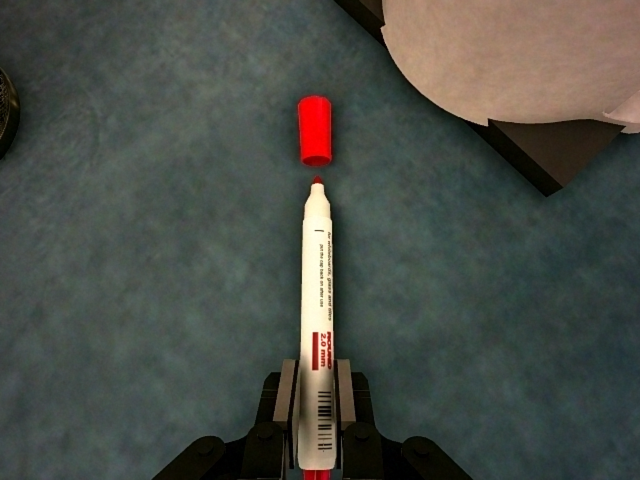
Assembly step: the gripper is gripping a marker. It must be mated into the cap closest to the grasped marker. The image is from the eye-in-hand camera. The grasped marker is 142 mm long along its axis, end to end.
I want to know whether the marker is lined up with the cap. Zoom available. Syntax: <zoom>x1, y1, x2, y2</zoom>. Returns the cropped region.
<zoom>280, 130, 390, 240</zoom>
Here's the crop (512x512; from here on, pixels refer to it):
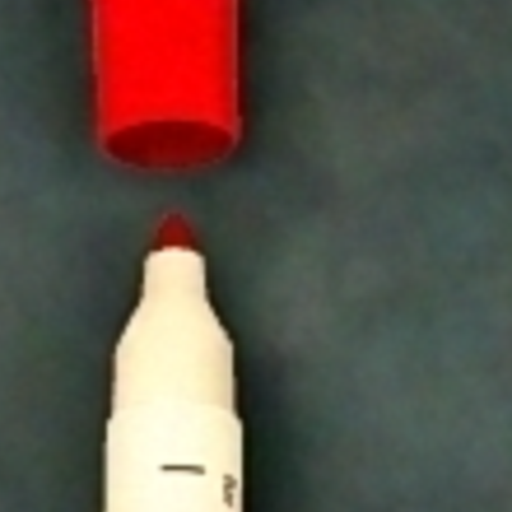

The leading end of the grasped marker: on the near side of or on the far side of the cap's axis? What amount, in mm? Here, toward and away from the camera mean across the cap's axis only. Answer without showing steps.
5 mm to the far side

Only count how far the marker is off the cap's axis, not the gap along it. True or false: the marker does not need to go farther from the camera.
True

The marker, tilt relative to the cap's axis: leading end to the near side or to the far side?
far side

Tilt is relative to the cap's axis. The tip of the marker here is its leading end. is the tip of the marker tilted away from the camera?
yes

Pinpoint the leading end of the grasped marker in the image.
(174,216)

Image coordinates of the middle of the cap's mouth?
(169,144)

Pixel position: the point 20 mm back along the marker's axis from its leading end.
(174,376)

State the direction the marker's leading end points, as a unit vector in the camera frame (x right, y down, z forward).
[0.00, -0.93, 0.38]

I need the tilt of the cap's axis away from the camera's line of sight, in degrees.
68

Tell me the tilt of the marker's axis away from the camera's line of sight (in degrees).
59

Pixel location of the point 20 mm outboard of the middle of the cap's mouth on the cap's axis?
(175,318)

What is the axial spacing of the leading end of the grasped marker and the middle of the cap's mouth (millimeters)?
6

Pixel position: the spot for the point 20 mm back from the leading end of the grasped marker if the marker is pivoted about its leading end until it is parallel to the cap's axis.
(180,388)

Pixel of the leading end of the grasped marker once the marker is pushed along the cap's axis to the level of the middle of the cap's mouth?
(172,161)
